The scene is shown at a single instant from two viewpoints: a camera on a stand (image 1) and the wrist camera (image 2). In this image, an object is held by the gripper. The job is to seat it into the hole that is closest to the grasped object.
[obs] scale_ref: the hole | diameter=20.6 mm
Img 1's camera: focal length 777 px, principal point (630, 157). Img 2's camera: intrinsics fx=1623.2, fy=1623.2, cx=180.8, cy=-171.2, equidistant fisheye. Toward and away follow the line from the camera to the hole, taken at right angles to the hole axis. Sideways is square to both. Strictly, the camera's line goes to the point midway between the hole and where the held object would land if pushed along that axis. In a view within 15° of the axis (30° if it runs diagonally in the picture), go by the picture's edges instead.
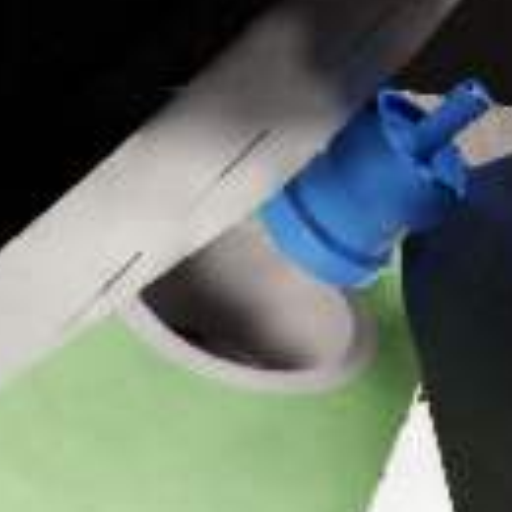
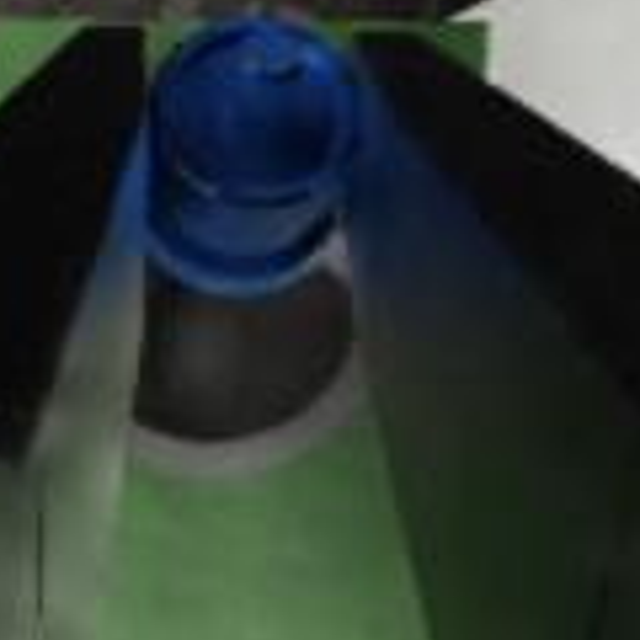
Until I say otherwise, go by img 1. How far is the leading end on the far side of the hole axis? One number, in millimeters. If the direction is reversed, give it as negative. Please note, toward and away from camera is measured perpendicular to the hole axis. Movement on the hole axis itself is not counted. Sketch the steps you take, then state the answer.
Img 1: leading end at (316, 232), hole at (251, 292)
Img 2: leading end at (234, 200), hole at (217, 306)
Let g be the gap along the axis, d the offset away from img 1's camera, and s the offset to the right in img 1
s ≈ 2.2 mm
In img 1 it looks 7.8 mm out along the axis: 0.84 g + 0.55 d - 0.01 s = 7.8
In img 2 it looks 6.2 mm out along the axis: 0.4 g + 0.83 d - 0.38 s = 6.2
Solving: g = 5.5 mm, d = 5.8 mm
So: 5.8
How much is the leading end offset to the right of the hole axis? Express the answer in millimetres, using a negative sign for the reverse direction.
2.2
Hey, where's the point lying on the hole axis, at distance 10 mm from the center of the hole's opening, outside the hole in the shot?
(302, 210)
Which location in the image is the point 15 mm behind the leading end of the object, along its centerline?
(425, 139)
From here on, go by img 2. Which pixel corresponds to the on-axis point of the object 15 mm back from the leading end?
(258, 107)
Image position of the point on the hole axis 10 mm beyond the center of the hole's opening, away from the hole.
(191, 253)
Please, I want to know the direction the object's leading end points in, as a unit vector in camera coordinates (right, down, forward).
[-0.07, 0.59, 0.81]
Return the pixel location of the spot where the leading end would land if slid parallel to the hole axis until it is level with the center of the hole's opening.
(247, 232)
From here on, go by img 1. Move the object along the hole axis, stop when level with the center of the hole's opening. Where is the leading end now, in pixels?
(289, 274)
